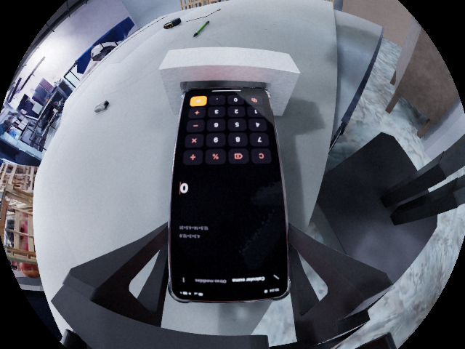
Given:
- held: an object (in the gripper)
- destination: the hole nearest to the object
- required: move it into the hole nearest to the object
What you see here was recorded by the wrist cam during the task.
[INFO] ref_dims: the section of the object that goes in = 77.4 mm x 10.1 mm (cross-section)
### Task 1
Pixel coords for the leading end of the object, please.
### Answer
(225, 88)
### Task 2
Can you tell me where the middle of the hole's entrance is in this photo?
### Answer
(225, 86)
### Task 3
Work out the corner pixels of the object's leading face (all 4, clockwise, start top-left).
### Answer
(188, 86), (263, 85), (262, 93), (189, 94)
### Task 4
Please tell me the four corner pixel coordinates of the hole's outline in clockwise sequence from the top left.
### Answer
(179, 82), (271, 83), (268, 94), (181, 94)
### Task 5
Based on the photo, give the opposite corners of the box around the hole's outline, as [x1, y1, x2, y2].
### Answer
[179, 82, 271, 94]
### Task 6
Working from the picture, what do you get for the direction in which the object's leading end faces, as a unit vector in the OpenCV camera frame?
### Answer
[-0.03, -0.95, 0.32]
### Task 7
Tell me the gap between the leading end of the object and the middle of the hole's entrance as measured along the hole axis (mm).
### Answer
1
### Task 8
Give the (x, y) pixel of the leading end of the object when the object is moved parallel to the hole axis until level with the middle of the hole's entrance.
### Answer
(225, 88)
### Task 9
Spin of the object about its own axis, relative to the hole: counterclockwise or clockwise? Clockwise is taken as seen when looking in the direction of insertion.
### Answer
counterclockwise
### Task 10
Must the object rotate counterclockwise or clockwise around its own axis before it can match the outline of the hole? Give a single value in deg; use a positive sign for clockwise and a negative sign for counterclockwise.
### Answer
+3
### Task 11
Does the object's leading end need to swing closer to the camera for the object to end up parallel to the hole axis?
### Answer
no
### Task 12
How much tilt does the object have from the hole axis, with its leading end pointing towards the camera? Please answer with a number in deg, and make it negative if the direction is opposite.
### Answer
+4
